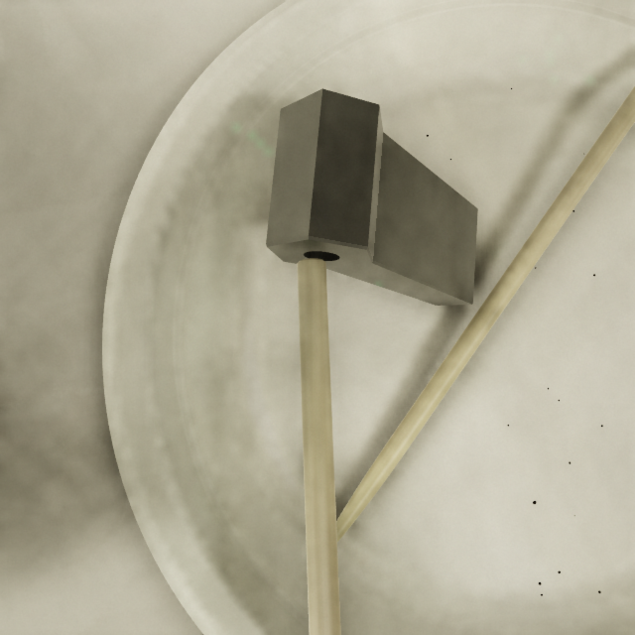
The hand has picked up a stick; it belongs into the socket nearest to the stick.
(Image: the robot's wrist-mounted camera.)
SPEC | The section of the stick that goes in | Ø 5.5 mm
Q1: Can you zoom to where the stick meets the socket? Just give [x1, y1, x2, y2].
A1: [240, 210, 420, 390]
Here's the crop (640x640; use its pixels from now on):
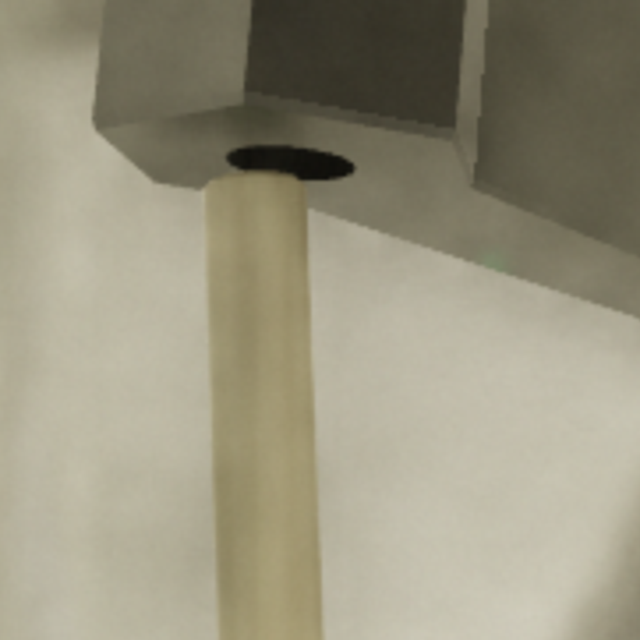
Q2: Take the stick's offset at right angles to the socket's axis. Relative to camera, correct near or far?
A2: Far
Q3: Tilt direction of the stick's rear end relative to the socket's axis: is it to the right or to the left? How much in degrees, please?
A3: right, 7°
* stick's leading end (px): (254,180)
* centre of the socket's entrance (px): (290,163)
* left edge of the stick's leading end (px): (201,182)
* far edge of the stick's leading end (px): (253,192)
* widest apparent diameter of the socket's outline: 131 px
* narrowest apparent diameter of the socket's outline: 33 px
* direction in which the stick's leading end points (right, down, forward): [-0.04, -0.99, 0.11]
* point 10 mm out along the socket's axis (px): (274,339)
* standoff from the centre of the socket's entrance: 2.4 mm
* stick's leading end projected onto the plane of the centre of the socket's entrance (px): (258,137)
